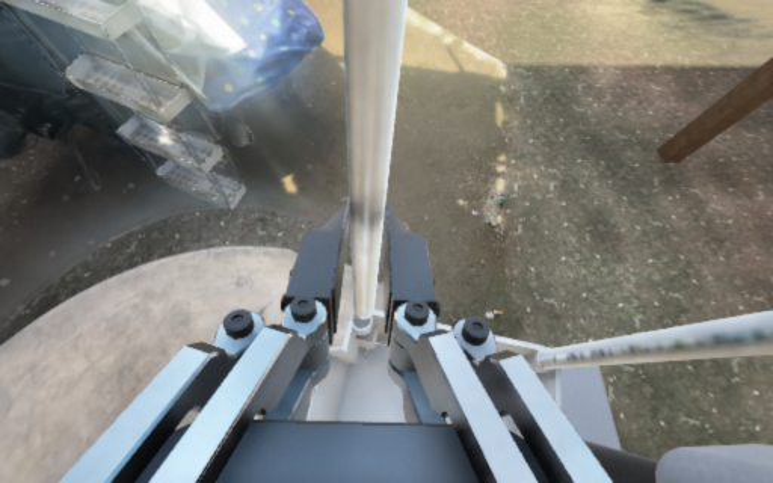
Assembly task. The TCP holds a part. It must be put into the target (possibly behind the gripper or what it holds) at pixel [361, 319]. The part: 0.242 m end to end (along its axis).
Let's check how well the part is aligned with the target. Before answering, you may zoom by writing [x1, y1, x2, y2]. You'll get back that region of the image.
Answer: [290, 200, 450, 360]
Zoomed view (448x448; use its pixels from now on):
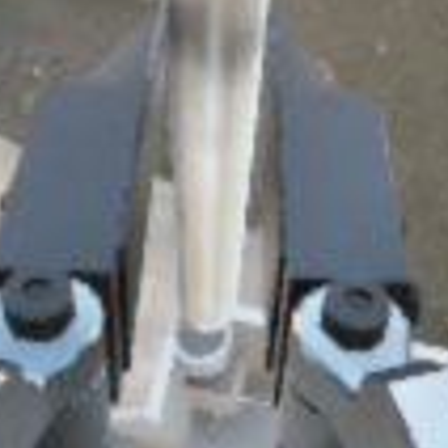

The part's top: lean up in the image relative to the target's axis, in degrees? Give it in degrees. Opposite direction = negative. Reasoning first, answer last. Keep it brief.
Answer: Bottom at (206, 306)
50 mm back along its center line: (209, 219)
If it were straight, that would be at (202, 256)
The difference has a component of 38.9 px up in the image
At about 4.77 px/mm, that's 38.9 / 4.77 = 8.2 mm
Its top leans asin(8.2 / 50) = 9° that way, so its bottom points down in the image
Final answer: +9

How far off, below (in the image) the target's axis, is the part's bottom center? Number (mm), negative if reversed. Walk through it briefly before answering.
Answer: Bottom at (206, 306), target at (199, 331)
Gap along the axis ≈ 36.7 mm
Pushed straight in, it lands at (208, 331)
Its miss has a component of 0.6 px up in the image
Scale that way ≈ 3.49 px/mm
Offset = 0.6 / 3.49 = 0.2 mm
Final answer: -0.2

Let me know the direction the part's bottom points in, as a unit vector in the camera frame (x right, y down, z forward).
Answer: [-0.07, 0.54, 0.84]
